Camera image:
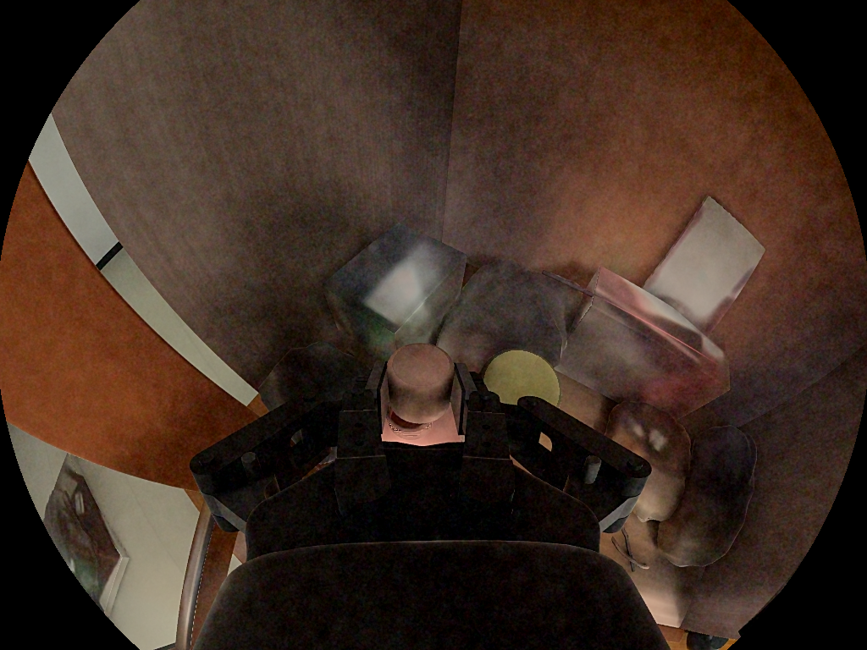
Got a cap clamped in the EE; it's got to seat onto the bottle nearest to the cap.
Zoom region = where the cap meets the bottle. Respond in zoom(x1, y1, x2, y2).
zoom(360, 350, 480, 470)
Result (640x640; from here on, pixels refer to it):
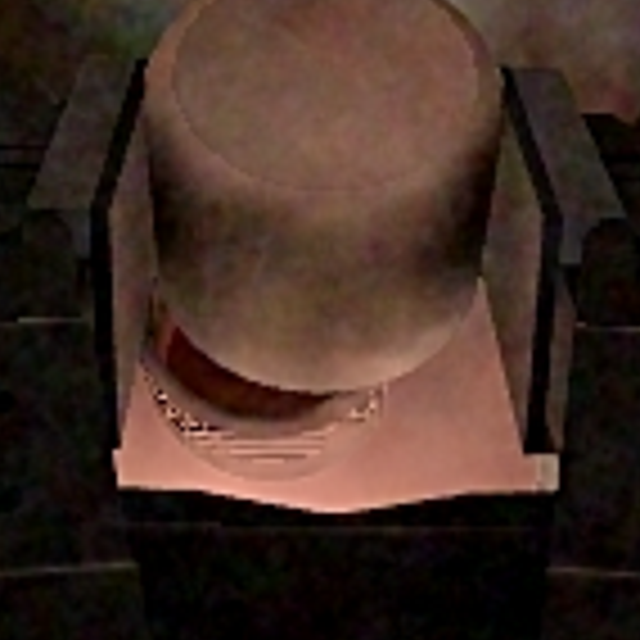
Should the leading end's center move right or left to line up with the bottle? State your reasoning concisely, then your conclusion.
Leading end at [317, 253], bottle at [265, 298]
Gap along the axis ≈ 6.4 mm
Pushed straight on, it lands at [317, 273]
Its miss has a component of 52.9 px right
Scale that way ≈ 9.38 px/mm
Offset = 52.9 / 9.38 = 5.6 mm
Final answer: left
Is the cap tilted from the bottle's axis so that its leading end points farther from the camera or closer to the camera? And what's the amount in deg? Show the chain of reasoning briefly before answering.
If it were straight, the cap would be seen about 20° from end-on
It's seen about 36° from end-on
Its upper end leans 36 - 20 = 16° farther from the camera, so its leading end points closer to the camera
Final answer: 16 degrees closer
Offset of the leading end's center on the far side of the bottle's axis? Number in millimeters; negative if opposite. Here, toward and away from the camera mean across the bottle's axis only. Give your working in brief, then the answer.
Leading end at [317, 253], bottle at [265, 298]
Gap along the axis ≈ 6.4 mm
Pushed straight on, it lands at [317, 273]
Its miss has a component of 23.1 px farther from the camera
Scale that way ≈ 8.87 px/mm
Offset = 23.1 / 8.87 = 2.6 mm
Final answer: 2.6
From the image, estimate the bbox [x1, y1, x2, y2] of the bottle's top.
[127, 170, 405, 433]
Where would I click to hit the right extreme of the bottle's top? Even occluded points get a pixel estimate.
[406, 293]
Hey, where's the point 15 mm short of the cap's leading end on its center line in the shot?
[321, 161]
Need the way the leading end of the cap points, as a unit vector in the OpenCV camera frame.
[-0.06, 0.77, 0.64]
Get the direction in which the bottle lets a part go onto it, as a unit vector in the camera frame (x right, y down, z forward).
[-0.05, 0.55, 0.83]
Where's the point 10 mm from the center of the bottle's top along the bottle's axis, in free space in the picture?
[263, 268]
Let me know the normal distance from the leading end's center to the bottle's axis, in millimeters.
6.2
